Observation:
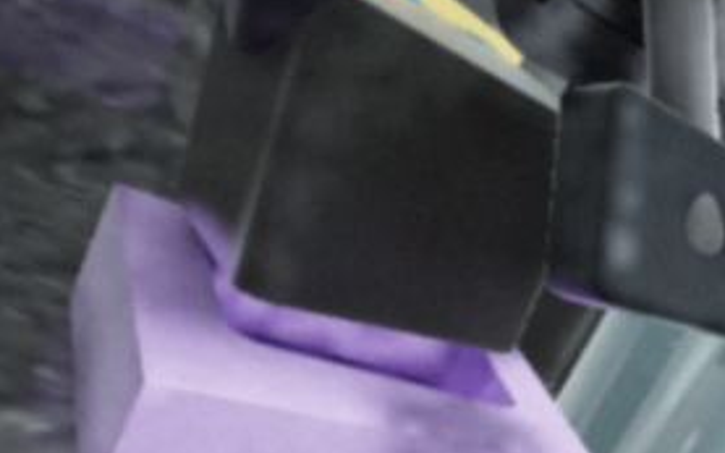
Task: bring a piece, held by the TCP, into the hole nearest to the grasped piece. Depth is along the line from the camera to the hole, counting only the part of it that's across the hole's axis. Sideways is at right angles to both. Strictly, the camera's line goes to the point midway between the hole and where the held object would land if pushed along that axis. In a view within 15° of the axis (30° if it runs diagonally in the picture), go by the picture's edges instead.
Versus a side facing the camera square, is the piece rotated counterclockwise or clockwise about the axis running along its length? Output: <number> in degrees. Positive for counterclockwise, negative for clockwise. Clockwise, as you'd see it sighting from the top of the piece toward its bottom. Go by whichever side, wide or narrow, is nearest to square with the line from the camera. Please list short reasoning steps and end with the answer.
Across its bottom, its midline runs from (201, 238) to (480, 312)
Square to the camera, that would run from (200, 222) to (488, 326)
So it's rolled about 21° counterclockwise
=> 21

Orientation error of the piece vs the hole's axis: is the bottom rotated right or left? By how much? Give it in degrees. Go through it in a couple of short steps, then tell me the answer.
Bottom at (362, 281)
50 mm back along its center line: (410, 142)
If it were straight, that would be at (427, 150)
The difference has a component of 19.1 px left
At about 4.73 px/mm, that's 19.1 / 4.73 = 4.0 mm
Its top leans asin(4.0 / 50) = 5° that way, so its bottom points right
=> Right, 5°

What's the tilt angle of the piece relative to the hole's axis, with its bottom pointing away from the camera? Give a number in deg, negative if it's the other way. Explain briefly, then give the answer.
If it were straight, the piece would be seen about 70° from end-on
It's seen about 68° from end-on
Its top leans 70 - 68 = 2° toward the camera, so its bottom points away from the camera
=> 2

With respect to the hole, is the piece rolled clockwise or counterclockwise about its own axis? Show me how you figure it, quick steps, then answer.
Across its bottom, its midline runs from (201, 238) to (480, 312)
Matched to the hole, that would run from (198, 232) to (484, 317)
So it's rolled about 7° counterclockwise
=> Counterclockwise

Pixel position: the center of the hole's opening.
(373, 328)

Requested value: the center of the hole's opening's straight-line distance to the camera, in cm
29.5 cm

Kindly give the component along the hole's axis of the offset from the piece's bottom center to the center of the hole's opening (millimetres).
10.4 mm
